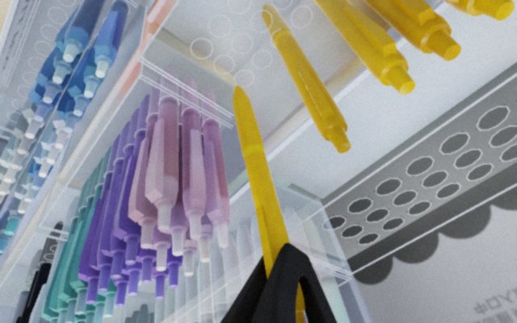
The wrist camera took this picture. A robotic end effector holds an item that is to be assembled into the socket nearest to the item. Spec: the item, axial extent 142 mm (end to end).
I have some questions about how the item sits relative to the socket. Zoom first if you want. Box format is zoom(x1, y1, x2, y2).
zoom(180, 50, 280, 150)
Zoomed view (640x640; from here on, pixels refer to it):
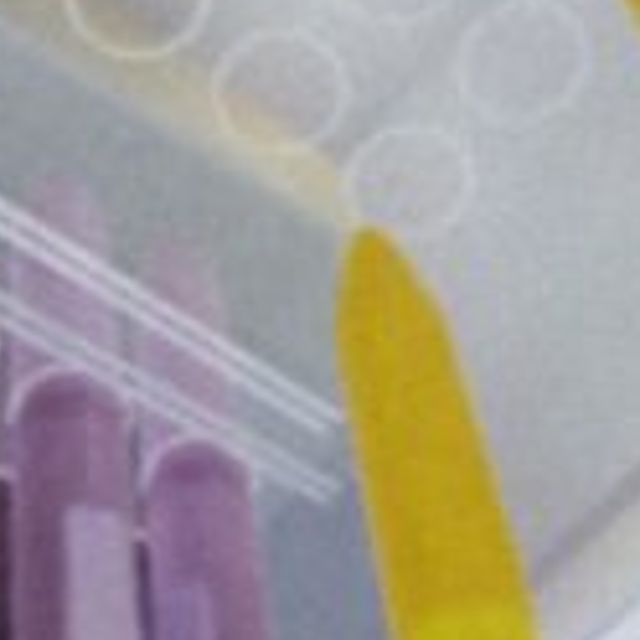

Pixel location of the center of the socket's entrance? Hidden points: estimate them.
(407, 183)

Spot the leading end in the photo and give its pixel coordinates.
(366, 233)

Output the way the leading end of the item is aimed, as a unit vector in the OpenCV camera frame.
[-0.21, -0.82, 0.54]

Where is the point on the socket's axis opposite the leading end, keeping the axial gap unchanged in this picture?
(413, 207)

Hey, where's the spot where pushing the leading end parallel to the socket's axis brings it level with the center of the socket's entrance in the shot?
(361, 209)

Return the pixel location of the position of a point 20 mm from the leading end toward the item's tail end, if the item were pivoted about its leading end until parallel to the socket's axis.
(393, 354)

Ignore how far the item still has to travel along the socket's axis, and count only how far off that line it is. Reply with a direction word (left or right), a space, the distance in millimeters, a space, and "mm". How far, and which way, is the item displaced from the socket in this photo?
left 5.1 mm

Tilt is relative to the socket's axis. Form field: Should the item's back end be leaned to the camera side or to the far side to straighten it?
The back end should be leaned 10.3° to the camera side.

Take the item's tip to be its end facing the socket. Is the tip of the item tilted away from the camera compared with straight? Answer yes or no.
no

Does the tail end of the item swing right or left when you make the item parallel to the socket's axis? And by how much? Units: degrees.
0.7 deg left
